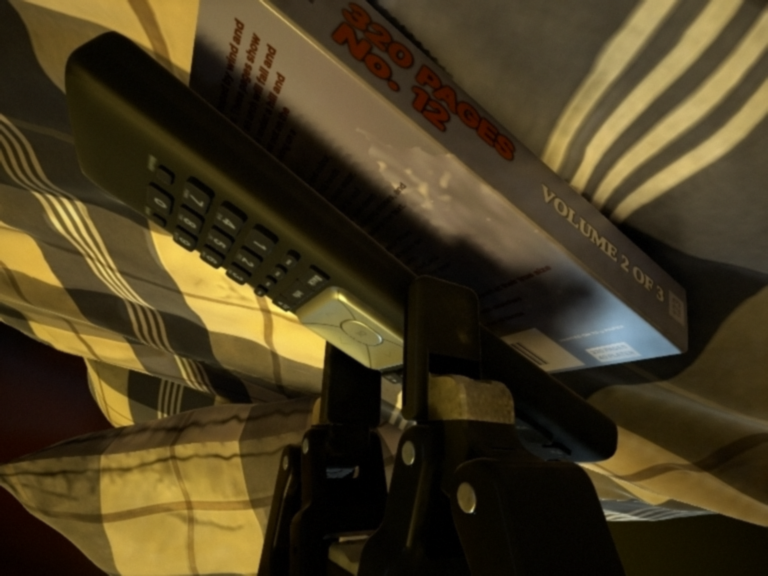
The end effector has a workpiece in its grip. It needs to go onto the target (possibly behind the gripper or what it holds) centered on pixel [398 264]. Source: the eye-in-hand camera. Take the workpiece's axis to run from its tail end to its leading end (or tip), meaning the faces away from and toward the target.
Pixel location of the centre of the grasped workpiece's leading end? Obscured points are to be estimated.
[384, 284]

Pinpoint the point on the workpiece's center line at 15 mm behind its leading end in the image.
[367, 320]

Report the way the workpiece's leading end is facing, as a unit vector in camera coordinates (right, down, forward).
[0.38, -0.77, 0.52]

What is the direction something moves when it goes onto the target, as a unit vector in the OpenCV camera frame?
[0.35, -0.79, 0.50]

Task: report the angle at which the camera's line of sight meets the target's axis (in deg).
56

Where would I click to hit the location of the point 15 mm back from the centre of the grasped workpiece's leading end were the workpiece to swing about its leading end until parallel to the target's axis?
[368, 321]

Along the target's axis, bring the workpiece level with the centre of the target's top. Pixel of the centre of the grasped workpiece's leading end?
[399, 252]

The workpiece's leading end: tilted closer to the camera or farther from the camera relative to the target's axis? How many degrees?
1° farther

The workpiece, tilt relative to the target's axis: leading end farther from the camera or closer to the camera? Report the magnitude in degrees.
1° farther

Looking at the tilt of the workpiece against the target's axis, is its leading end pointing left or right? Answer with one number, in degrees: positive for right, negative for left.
+2

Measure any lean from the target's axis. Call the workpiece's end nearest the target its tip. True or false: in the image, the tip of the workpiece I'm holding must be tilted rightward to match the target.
False

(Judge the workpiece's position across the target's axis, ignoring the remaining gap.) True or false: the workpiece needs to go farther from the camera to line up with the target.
True

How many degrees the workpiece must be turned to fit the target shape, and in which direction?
2° counterclockwise

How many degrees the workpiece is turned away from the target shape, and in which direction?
2° clockwise

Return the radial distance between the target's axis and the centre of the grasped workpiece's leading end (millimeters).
7.5
